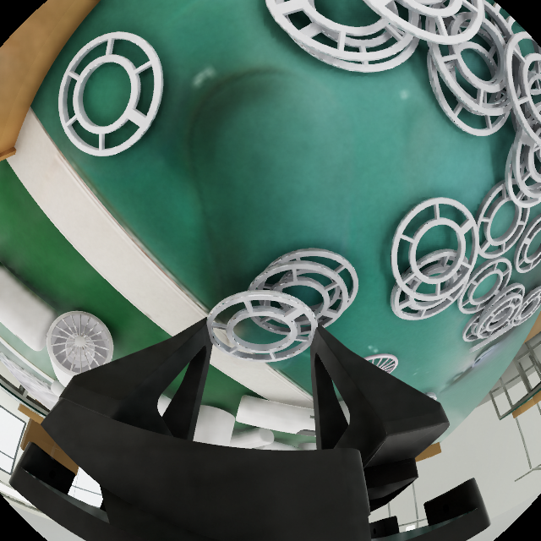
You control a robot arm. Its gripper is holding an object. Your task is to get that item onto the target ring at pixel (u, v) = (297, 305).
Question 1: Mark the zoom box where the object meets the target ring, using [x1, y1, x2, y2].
[150, 210, 410, 470]
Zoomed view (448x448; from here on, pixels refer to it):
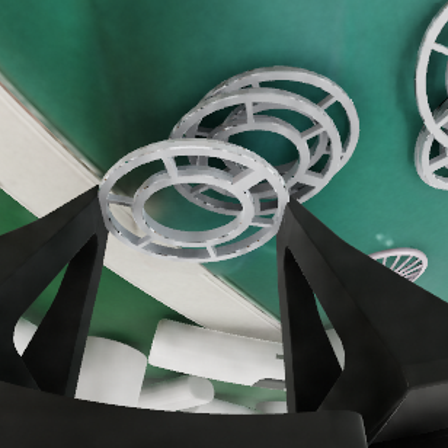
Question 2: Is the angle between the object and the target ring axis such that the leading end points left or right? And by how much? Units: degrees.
1.3° left
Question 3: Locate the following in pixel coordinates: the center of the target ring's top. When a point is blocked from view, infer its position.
[253, 164]
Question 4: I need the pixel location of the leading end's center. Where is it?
[193, 203]
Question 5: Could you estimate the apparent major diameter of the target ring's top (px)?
179
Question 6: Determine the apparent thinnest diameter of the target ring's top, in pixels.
122
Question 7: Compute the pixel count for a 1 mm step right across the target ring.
3.4
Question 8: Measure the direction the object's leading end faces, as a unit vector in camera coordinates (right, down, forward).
[-0.02, -0.63, 0.78]
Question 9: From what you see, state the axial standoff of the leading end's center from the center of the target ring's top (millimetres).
12.1
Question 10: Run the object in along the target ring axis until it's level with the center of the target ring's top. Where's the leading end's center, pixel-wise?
[194, 171]
